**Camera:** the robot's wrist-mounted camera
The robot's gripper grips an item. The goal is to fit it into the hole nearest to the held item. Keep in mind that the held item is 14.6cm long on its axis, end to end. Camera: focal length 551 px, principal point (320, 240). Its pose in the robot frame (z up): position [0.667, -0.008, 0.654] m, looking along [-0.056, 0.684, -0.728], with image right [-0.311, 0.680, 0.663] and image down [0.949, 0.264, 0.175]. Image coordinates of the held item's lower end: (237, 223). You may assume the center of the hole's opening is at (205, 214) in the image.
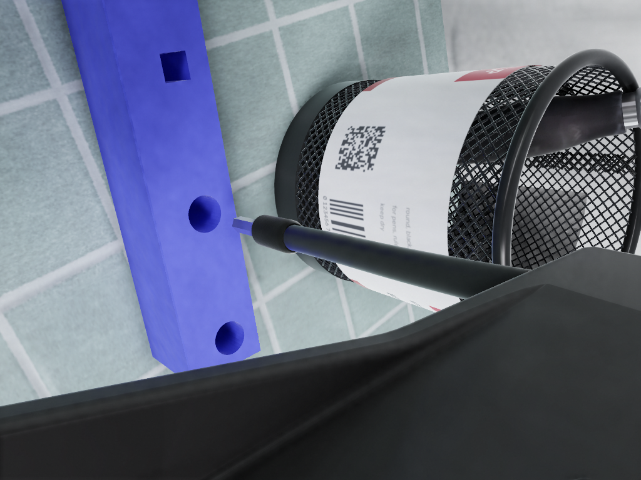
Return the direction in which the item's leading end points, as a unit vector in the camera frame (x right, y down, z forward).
[-0.54, -0.12, 0.83]

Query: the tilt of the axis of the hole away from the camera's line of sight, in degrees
31°

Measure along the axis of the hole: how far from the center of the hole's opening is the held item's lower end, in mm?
9.4 mm

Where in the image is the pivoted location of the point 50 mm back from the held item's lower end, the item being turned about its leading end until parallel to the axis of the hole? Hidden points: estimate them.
(369, 260)

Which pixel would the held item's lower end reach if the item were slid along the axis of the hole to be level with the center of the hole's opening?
(219, 219)

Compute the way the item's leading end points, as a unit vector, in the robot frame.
[0.01, 0.17, -0.99]

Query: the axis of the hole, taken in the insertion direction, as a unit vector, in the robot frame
[0.00, 0.00, -1.00]

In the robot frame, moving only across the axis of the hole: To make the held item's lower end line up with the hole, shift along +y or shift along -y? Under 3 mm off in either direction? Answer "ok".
-y

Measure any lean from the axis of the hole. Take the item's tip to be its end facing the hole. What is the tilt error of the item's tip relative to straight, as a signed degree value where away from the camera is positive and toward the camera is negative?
+10°

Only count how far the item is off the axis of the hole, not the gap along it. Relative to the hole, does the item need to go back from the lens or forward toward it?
Forward toward the lens, 5.1 mm.

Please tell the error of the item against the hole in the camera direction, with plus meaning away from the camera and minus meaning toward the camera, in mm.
+5.1 mm

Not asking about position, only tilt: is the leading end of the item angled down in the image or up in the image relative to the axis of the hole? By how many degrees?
down, 1°
